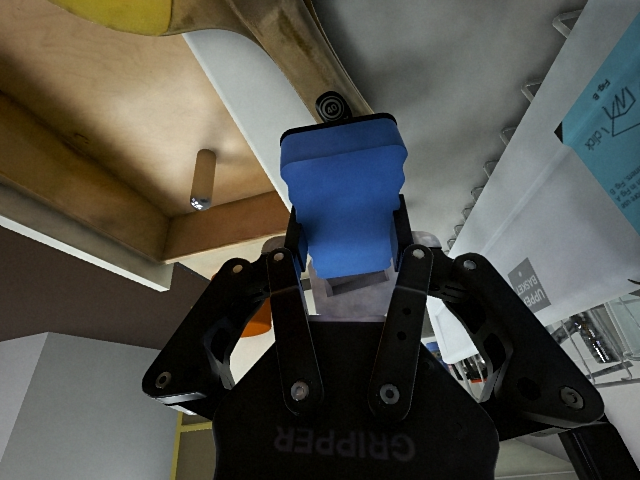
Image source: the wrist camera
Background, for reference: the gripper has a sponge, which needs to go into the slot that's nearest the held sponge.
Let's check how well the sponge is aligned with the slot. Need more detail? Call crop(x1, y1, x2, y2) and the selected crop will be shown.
crop(220, 110, 450, 340)
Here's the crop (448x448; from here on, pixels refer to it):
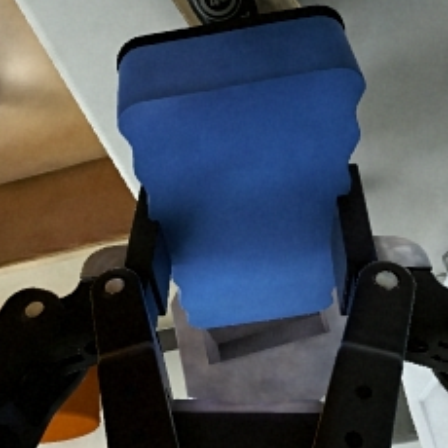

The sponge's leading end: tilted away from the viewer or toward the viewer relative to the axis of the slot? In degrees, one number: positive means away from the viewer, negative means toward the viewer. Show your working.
If it were straight, the sponge would be seen about 25° from end-on
It's seen about 29° from end-on
Its back end leans 29 - 25 = 4° away from the viewer, so its leading end points toward the viewer
So: -4

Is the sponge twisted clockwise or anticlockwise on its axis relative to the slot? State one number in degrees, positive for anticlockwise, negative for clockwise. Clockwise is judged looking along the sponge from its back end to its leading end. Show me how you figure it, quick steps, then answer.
Across its leading end, its midline runs from [196, 305] to [319, 286]
Matched to the slot, that would run from [197, 309] to [317, 282]
So it's rolled about 5° clockwise
So: -5

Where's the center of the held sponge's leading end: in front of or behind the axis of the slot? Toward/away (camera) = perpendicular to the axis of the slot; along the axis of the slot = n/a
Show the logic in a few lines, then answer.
Leading end at [257, 296], slot at [262, 324]
Gap along the axis ≈ 34.8 mm
Pushed straight in, it lands at [270, 327]
Its miss has a component of 5.5 px toward the viewer
Scale that way ≈ 2.19 px/mm
Offset = 5.5 / 2.19 = 2.5 mm
So: in front

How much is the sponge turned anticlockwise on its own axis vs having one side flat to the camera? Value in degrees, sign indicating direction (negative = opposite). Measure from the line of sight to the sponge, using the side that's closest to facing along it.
4

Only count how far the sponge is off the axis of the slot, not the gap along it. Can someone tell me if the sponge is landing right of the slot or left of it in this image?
It's landing right of it.

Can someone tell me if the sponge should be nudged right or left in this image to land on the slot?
It should be nudged left.

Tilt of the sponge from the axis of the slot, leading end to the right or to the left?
left

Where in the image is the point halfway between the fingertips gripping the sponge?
[248, 188]

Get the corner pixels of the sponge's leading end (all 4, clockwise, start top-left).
[194, 281], [312, 262], [325, 312], [199, 330]

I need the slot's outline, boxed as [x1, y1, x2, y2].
[199, 285, 331, 365]

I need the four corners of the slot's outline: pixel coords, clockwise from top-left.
[199, 319], [315, 285], [331, 331], [209, 365]

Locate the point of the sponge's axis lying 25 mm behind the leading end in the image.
[253, 260]

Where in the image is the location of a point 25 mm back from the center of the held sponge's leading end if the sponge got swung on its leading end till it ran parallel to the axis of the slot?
[245, 266]
